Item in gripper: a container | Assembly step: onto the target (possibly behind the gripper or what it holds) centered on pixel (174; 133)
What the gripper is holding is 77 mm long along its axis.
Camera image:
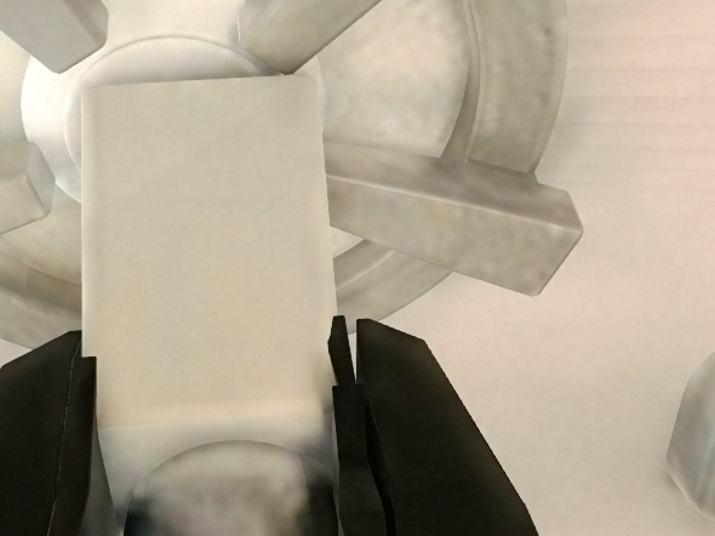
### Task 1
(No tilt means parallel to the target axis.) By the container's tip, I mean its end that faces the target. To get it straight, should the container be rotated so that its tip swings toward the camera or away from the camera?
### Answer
Away from the camera
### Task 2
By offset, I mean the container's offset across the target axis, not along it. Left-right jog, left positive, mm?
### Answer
4.8 mm
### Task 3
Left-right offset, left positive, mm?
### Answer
-4.8 mm
